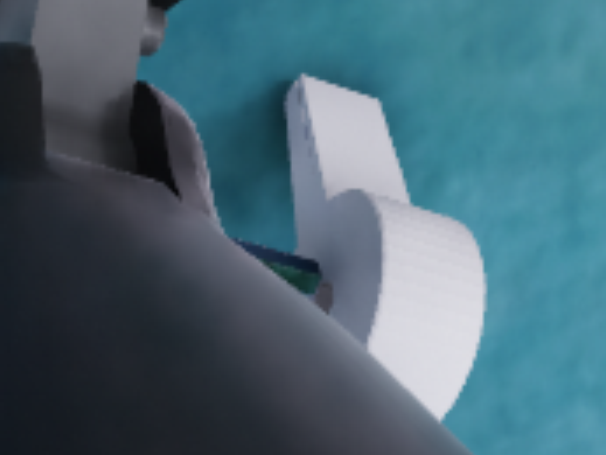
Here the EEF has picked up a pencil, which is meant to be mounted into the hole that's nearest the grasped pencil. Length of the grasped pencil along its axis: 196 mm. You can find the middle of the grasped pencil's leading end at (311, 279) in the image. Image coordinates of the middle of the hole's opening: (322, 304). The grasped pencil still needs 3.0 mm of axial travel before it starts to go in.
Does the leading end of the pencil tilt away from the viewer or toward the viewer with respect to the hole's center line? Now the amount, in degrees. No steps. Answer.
9.4 degrees away
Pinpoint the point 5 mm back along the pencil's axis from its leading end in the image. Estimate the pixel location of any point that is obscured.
(292, 274)
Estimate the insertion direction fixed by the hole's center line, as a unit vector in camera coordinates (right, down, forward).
[0.91, 0.21, 0.35]
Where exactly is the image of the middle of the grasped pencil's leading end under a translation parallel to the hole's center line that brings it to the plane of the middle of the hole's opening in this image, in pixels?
(323, 282)
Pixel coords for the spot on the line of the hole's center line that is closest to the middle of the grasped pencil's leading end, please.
(310, 301)
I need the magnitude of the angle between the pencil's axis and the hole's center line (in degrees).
9.4
